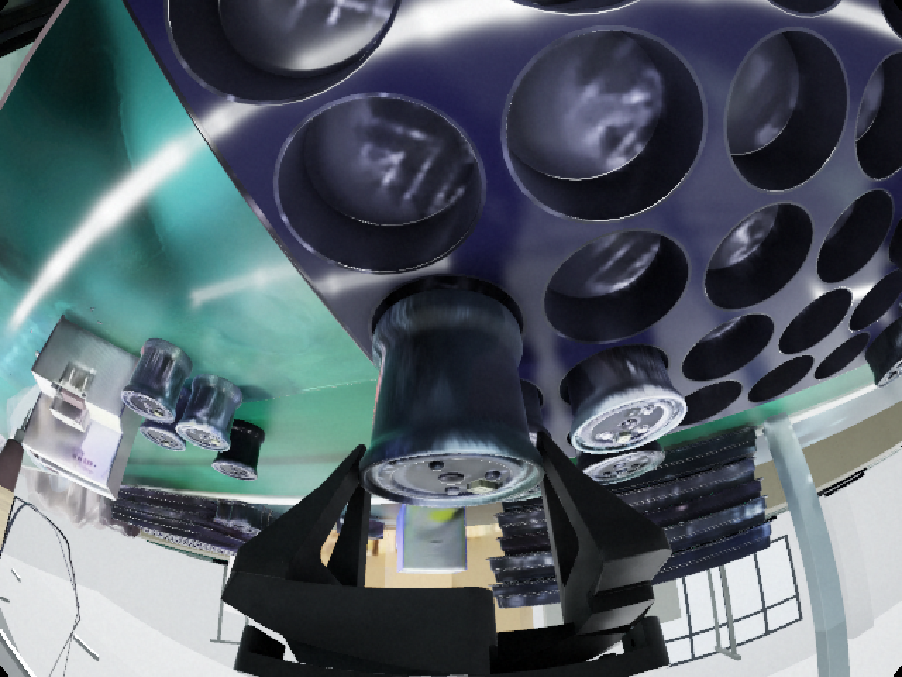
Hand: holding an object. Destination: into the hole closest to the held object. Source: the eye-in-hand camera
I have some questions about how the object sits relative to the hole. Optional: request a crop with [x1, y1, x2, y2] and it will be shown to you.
[250, 150, 640, 540]
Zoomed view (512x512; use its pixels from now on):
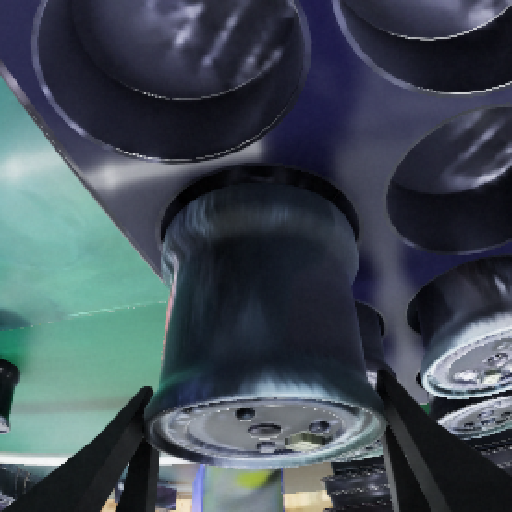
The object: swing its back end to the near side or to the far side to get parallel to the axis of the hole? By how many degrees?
0°
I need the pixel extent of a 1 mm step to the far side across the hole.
1.8
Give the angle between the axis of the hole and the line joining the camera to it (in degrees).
50
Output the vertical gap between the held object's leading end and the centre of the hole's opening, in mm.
2.4
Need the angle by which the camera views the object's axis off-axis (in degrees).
51
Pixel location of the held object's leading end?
(259, 250)
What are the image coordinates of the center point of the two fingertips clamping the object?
(264, 392)
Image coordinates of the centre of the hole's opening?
(259, 239)
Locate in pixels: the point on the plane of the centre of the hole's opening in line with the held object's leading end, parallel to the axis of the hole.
(259, 245)
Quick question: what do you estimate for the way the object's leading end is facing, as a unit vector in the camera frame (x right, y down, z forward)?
[-0.03, -0.77, 0.63]
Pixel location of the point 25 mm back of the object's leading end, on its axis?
(261, 307)
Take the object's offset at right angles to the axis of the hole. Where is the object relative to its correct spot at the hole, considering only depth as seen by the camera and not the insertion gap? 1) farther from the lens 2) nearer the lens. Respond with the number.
1
